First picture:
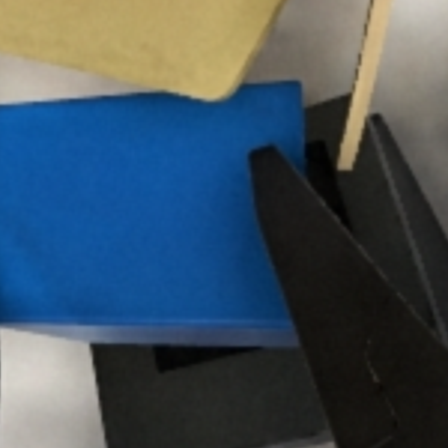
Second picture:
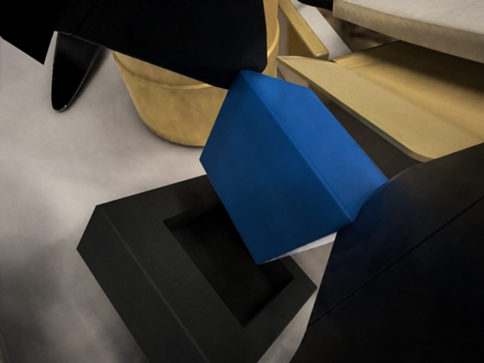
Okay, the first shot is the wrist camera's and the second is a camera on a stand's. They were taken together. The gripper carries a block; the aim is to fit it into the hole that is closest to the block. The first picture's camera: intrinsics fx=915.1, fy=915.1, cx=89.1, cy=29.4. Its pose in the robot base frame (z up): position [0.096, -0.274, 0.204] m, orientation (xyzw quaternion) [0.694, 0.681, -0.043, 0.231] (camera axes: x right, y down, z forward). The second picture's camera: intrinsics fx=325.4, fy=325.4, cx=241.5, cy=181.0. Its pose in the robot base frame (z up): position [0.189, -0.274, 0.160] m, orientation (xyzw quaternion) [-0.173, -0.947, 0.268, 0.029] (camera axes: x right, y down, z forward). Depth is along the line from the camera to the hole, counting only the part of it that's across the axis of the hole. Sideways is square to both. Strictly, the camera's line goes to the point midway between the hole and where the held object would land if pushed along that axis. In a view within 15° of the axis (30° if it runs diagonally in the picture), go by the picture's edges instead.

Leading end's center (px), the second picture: [264, 203]
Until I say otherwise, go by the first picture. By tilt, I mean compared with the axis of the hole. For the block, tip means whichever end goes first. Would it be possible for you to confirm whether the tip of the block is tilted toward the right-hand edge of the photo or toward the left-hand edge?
It is tilted toward the left-hand edge.
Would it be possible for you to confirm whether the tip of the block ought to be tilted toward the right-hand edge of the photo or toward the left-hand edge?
It ought to be tilted toward the right-hand edge.
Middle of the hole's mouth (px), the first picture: [241, 254]
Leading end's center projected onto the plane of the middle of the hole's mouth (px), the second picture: [225, 247]
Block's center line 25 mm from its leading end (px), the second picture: [317, 147]
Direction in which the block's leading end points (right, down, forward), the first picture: [0.38, 0.39, 0.84]
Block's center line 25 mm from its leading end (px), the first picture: [139, 208]
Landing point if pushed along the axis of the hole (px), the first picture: [230, 267]
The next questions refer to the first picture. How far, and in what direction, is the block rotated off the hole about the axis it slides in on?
14.1 degrees clockwise
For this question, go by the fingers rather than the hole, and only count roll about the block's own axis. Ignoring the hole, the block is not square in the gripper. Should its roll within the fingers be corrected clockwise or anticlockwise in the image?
Anticlockwise
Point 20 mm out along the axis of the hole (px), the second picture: [265, 217]
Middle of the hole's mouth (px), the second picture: [233, 251]
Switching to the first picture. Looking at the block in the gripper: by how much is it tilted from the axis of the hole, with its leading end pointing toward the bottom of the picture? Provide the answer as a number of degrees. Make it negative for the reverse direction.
-0.9
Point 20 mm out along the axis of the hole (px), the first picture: [210, 231]
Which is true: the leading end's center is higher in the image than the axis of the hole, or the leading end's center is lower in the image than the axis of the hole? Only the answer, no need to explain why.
Lower
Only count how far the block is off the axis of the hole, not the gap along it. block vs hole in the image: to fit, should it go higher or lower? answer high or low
high
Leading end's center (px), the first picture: [189, 241]
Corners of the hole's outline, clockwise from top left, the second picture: [161, 220], [225, 195], [295, 277], [244, 329]
